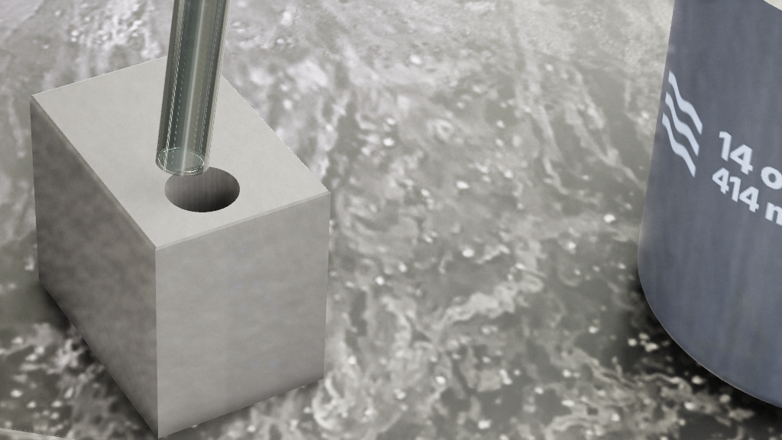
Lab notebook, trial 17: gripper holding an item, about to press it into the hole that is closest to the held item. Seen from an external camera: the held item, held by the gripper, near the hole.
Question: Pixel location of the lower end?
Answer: (182, 162)
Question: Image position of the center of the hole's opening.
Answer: (202, 189)
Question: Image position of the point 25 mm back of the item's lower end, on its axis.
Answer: (196, 46)
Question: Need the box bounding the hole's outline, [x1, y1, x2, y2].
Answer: [164, 166, 239, 212]
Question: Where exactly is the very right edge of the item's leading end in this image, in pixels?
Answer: (209, 164)
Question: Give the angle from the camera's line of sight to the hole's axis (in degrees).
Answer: 52°
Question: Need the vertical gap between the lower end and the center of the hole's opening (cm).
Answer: 0.64 cm
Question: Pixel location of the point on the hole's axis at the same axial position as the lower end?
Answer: (202, 162)
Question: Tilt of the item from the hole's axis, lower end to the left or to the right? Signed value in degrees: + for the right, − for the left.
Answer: -6
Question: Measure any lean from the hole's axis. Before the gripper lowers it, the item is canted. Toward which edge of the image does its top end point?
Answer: Right
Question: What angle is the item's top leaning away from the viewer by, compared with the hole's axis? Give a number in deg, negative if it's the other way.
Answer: 5
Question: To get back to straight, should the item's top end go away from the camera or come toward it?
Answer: Toward
